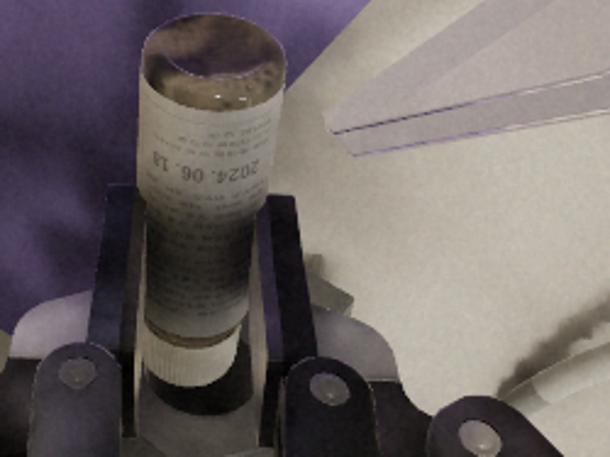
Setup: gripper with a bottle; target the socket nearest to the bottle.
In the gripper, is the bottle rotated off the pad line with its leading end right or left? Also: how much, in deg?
1° left
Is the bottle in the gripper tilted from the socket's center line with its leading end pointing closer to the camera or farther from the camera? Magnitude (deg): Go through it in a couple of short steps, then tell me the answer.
If it were straight, the bottle would be seen about 43° from end-on
It's seen about 36° from end-on
Its tail end leans 43 - 36 = 7° closer to the camera, so its leading end points farther from the camera
So: 7° farther
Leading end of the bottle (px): [186, 345]
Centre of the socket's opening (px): [201, 367]
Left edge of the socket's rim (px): [144, 360]
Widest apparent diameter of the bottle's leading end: 98 px
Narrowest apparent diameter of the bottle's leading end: 83 px
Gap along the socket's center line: 3.8 mm
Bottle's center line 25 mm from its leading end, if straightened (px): [194, 255]
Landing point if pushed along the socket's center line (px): [185, 357]
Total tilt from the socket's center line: 7°
